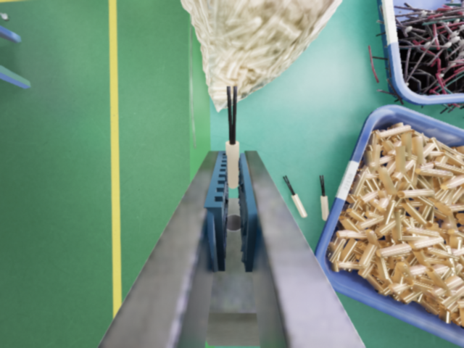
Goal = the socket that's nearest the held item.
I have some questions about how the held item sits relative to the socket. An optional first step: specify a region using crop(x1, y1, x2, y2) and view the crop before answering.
crop(140, 110, 290, 260)
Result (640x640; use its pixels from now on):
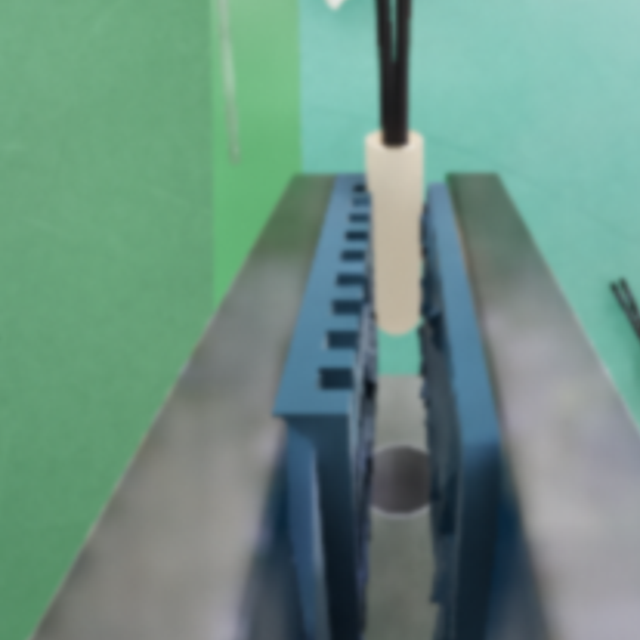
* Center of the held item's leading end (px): (396, 325)
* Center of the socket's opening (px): (399, 478)
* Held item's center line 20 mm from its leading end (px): (394, 167)
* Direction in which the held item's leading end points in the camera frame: [0.01, 0.85, 0.53]
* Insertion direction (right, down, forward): [0.03, 0.85, 0.52]
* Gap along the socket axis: 23 mm
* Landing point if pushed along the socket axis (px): (401, 461)
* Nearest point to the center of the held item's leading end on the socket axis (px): (394, 339)
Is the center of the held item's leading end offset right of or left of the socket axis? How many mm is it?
0 mm
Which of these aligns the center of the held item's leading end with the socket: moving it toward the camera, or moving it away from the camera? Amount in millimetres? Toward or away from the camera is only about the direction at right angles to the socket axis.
3 mm toward
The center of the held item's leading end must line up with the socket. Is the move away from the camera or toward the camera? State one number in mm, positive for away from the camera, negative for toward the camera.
-3
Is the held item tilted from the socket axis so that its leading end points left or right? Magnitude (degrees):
1° left
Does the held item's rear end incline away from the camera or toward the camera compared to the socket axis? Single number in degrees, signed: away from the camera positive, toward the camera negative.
-1
